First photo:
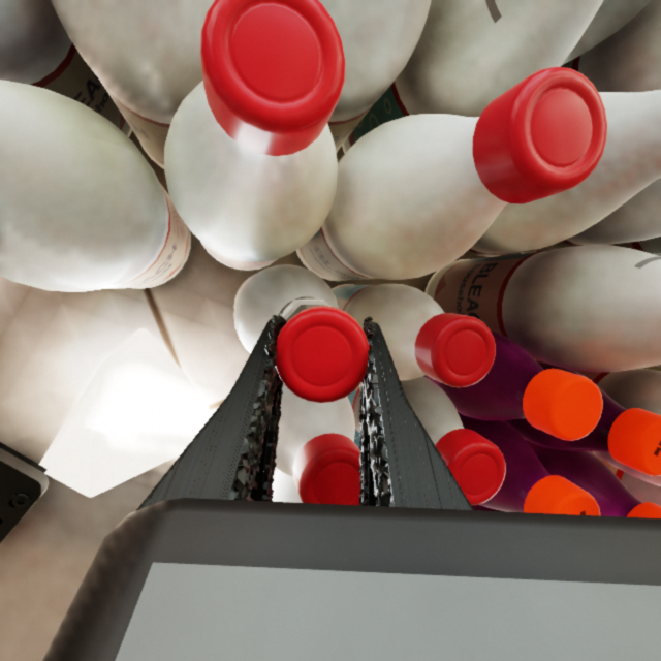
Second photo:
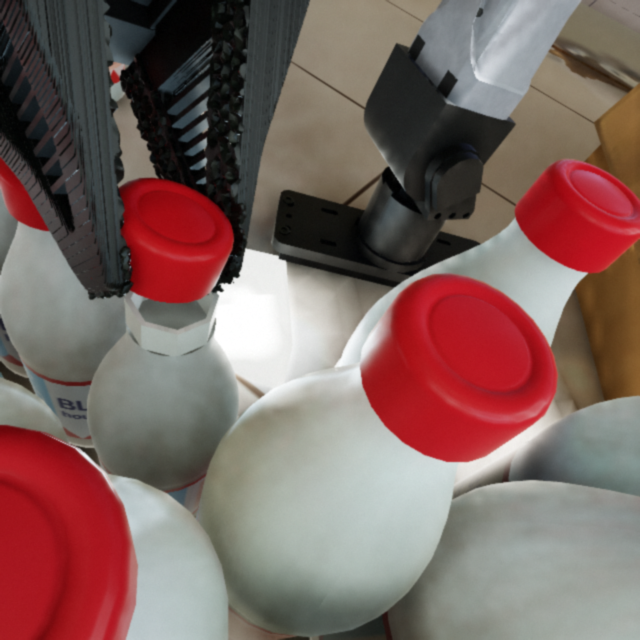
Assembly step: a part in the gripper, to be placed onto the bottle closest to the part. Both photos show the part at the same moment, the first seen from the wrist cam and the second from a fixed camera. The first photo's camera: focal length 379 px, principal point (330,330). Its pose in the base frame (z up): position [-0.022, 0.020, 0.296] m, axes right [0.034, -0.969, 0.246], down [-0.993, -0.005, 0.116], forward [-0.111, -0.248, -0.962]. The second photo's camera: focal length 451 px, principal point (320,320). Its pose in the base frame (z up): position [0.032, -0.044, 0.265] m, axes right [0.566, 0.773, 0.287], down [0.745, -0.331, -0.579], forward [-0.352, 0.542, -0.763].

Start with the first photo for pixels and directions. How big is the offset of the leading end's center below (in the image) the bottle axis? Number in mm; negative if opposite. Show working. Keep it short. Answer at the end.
Leading end at (323,350), bottle at (312,332)
Gap along the axis ≈ 10.8 mm
Pushed straight on, it lands at (316,345)
Its miss has a component of 13.2 px down in the image
Scale that way ≈ 2.77 px/mm
Offset = 13.2 / 2.77 = 4.8 mm
Final answer: 4.8
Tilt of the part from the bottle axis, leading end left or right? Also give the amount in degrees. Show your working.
Leading end at (323,350)
10 mm back along its center line: (322,354)
If it were straight, that would be at (330,355)
The difference has a component of 8.0 px left
At about 3.19 px/mm, that's 8.0 / 3.19 = 2.5 mm
Its rear end leans asin(2.5 / 10) = 14° that way, so its leading end points right
Final answer: 14 degrees right
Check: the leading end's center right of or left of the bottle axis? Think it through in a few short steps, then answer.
Leading end at (323,350), bottle at (312,332)
Gap along the axis ≈ 10.8 mm
Pushed straight on, it lands at (316,345)
Its miss has a component of 3.6 px right
Scale that way ≈ 2.75 px/mm
Offset = 3.6 / 2.75 = 1.3 mm
Final answer: right
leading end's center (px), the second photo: (161,258)
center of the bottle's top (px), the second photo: (173,297)
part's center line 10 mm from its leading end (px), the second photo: (172,229)
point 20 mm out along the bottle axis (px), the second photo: (177,244)
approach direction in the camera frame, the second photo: [-0.29, 0.58, 0.76]
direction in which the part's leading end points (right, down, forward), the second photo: [-0.49, 0.63, 0.61]
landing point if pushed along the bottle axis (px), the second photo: (160,286)
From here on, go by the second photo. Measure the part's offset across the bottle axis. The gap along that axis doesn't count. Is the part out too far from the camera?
Yes
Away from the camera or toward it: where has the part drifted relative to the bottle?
Away from it
